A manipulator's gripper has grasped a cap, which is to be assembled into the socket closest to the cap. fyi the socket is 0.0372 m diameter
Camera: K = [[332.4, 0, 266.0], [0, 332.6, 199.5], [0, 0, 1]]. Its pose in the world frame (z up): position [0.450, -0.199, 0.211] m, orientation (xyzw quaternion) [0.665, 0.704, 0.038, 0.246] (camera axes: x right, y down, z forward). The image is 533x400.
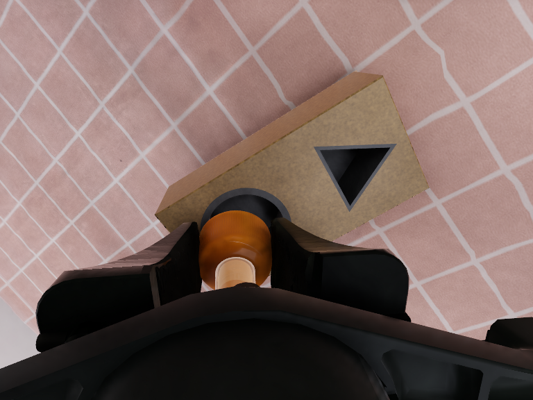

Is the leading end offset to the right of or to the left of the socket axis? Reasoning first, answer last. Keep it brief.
Leading end at x=235, y=240, socket at x=246, y=230
Gap along the axis ≈ 9.3 mm
Pushed straight in, it lands at x=235, y=230
Its miss has a component of 11.2 px to the left
Scale that way ≈ 2.1 px/mm
Offset = 11.2 / 2.1 = 5.3 mm
Answer: left
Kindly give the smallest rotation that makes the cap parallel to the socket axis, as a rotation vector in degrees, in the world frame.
[-1, -4, 1]
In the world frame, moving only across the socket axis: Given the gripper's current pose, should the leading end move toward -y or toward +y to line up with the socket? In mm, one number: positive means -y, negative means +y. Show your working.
Move to the right ≈ 5.4 mm, along [0.01, 0.93, -0.38]
Move further from the camera ≈ 0.3 mm, along [1.00, -0.01, 0.00]
y: 5.4 × 0.93 + 0.3 × -0.01 = 5.0 mm
Answer: -5.0
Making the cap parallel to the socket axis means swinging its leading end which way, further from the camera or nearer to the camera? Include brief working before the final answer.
If it were straight, the cap would be seen about 30° from end-on
It's seen about 34° from end-on
Its rear end leans 34 - 30 = 4° further from the camera, so its leading end points nearer to the camera
Answer: further
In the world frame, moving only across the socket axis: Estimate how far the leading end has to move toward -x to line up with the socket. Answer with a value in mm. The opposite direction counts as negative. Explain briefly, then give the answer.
Move to the right ≈ 5.4 mm, along [0.01, 0.93, -0.38]
Move further from the camera ≈ 0.3 mm, along [1.00, -0.01, 0.00]
x: 5.4 × 0.01 + 0.3 × 1.0 = 0.4 mm
Answer: -0.4
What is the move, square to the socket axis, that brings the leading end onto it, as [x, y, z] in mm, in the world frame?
[0.3, 5.0, -2.0]
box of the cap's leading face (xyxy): [199, 209, 270, 268]
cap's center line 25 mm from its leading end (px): x=234, y=276
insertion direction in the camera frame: [-0.09, -0.40, 0.91]
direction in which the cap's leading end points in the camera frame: [-0.08, -0.46, 0.89]
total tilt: 4°
